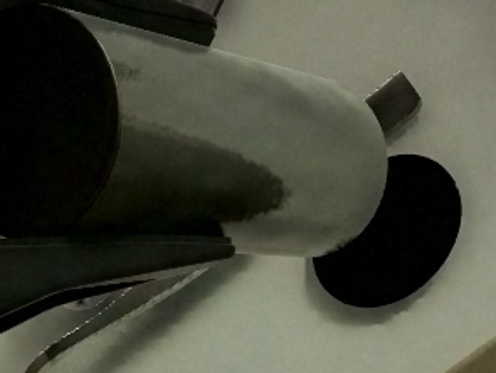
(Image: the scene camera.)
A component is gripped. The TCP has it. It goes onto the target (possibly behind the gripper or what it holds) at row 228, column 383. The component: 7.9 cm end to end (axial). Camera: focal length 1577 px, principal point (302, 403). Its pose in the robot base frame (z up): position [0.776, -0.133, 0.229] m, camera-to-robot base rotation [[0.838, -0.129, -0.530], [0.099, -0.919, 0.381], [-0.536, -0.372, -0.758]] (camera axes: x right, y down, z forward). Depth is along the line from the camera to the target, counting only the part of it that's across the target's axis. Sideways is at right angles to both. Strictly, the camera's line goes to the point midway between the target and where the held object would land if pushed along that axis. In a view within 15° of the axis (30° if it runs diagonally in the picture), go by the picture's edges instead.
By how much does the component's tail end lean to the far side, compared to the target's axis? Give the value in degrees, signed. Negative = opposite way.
-20
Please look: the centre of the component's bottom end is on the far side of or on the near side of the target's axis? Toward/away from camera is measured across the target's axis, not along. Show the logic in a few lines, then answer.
Leading end at (307, 167), target at (383, 228)
Gap along the axis ≈ 27.6 mm
Pushed straight on, it lands at (384, 237)
Its miss has a component of 6.2 px to the near side
Scale that way ≈ 3.84 px/mm
Offset = 6.2 / 3.84 = 1.6 mm
Answer: Near side
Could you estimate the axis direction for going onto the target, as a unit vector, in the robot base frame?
[0.00, 0.00, -1.00]
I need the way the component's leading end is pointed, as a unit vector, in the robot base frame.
[-0.04, 0.43, -0.90]
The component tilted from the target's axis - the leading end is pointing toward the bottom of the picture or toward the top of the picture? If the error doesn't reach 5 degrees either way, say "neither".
Up
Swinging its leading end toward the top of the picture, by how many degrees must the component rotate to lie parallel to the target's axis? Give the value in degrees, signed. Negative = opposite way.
-16
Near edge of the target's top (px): (431, 272)
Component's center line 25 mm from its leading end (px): (233, 155)
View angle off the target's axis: 42 degrees
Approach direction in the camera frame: [0.54, 0.37, 0.76]
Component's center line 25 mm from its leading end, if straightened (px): (227, 95)
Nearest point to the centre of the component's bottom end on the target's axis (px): (307, 158)
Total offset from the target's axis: 2.0 mm
